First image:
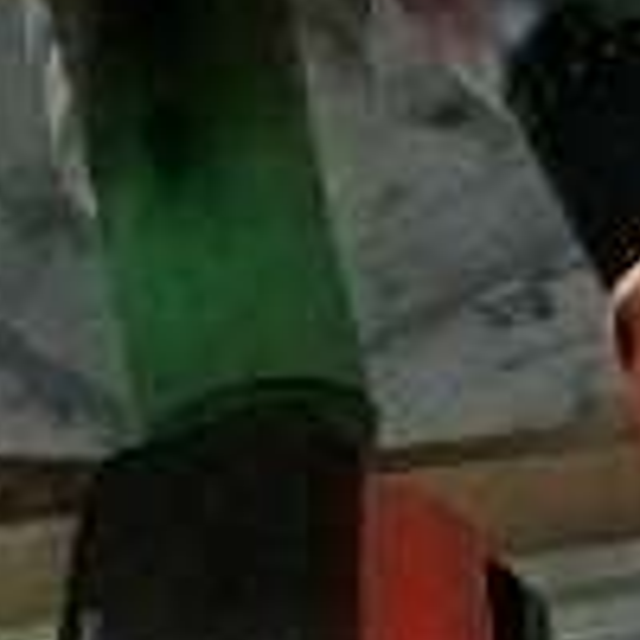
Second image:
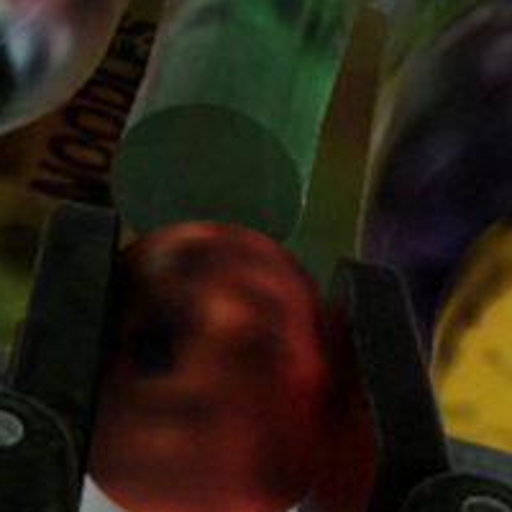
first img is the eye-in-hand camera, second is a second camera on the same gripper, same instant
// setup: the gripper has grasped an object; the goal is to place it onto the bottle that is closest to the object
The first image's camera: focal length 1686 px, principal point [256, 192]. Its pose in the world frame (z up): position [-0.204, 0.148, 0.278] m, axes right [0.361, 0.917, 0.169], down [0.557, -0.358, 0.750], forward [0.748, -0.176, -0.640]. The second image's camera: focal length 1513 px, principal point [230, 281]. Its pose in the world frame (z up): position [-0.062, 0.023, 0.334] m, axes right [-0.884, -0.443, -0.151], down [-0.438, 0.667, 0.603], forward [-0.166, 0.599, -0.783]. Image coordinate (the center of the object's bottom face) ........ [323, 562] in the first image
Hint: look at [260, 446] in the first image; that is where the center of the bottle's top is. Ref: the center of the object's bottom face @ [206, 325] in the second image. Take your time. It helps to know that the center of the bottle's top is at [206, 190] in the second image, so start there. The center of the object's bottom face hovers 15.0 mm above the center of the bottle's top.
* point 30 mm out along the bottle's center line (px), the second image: [153, 372]
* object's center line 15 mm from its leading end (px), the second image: [204, 415]
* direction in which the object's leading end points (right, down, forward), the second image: [0.00, -0.54, 0.84]
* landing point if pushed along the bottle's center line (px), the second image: [228, 239]
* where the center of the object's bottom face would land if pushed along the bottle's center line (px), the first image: [288, 402]
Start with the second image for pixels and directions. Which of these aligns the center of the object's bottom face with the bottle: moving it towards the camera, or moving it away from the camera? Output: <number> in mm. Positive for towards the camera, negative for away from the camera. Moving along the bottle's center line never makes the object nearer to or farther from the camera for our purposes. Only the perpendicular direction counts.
5.5
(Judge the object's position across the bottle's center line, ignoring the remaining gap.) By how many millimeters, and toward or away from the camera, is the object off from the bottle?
5.5 mm away from the camera.
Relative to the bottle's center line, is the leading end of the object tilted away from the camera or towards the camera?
away
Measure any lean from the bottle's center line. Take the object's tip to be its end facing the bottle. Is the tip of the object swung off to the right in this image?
No.
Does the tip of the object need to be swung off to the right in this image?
Yes.
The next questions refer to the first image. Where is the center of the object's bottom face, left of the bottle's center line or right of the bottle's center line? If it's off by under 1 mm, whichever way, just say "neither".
right
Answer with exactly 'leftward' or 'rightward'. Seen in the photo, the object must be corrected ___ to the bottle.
leftward
